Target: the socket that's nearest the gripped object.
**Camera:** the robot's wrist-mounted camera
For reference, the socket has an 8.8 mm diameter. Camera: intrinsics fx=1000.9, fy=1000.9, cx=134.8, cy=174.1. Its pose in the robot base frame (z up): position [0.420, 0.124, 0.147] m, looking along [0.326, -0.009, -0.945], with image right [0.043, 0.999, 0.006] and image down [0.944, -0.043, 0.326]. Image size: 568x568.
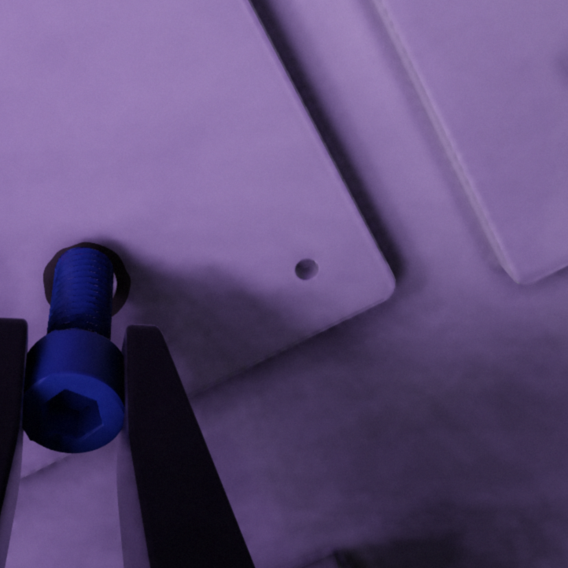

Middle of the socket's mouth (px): (86, 284)
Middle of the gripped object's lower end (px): (84, 268)
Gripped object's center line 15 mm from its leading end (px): (78, 337)
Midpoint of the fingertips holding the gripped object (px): (66, 337)
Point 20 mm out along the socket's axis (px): (80, 352)
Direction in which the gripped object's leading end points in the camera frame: [0.01, -0.50, 0.87]
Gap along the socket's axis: 4.4 mm
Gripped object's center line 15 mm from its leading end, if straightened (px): (79, 317)
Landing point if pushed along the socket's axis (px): (85, 255)
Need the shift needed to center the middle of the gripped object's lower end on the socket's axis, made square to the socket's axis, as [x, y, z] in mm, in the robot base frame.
[4.5, -0.2, 0.0]
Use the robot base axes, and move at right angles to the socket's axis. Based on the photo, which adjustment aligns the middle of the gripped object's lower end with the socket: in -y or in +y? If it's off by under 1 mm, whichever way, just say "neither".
neither
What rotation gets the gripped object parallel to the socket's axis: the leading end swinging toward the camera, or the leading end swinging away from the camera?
Away
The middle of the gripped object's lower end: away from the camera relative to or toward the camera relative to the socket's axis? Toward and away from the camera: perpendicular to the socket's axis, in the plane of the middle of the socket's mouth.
Toward
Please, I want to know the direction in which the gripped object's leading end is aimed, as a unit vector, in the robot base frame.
[-0.19, 0.02, -0.98]
